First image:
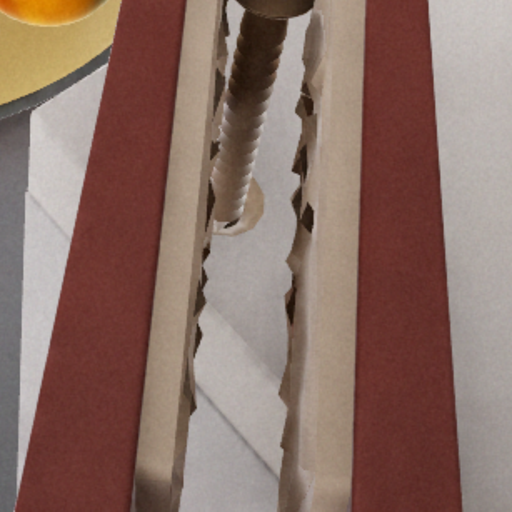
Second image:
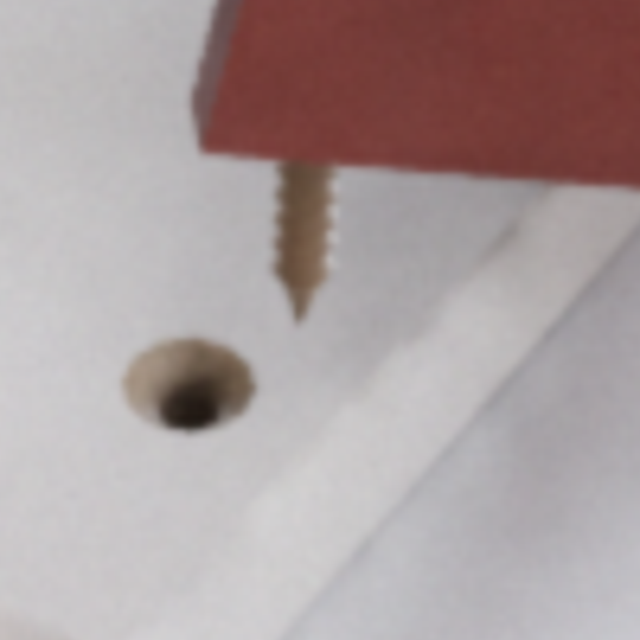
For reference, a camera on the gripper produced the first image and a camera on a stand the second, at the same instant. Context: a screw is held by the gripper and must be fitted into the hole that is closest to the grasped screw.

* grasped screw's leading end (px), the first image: [217, 232]

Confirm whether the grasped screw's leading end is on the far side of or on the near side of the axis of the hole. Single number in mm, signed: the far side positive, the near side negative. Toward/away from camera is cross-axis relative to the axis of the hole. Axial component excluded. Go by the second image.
0.4

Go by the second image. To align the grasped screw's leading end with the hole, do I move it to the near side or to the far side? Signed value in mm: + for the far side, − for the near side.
-0.4
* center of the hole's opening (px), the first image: [225, 200]
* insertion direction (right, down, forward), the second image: [-0.01, 0.68, 0.73]

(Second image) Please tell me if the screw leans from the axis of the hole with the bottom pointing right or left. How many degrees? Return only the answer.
0°
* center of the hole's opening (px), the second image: [188, 384]
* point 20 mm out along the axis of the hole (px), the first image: [252, 77]
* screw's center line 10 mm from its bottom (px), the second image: [305, 194]
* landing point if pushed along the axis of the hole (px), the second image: [296, 383]

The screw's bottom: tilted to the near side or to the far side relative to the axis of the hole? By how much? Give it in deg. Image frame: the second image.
0°
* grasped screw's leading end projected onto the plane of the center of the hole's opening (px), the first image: [211, 257]
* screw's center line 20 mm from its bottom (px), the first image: [245, 106]
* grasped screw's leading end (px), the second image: [298, 327]
